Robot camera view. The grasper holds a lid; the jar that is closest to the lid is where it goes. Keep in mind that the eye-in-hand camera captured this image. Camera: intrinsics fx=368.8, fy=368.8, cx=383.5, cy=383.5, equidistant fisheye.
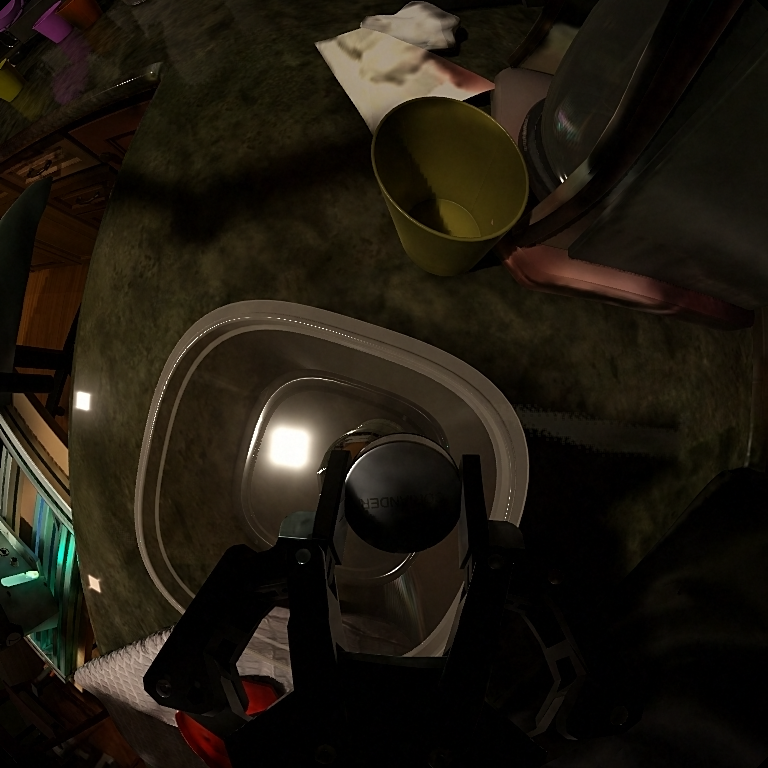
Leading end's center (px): (403, 488)
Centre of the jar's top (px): (360, 482)
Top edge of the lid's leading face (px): (403, 431)
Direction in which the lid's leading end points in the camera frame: [0.09, -0.03, 1.00]
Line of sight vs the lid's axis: 18°
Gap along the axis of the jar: 8.1 mm
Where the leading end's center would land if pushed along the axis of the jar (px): (403, 483)
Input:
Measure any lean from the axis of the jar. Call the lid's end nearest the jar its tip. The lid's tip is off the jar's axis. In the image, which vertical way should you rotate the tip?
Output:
Down
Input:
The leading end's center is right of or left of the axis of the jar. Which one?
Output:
Right
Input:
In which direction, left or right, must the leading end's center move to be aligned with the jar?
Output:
Left
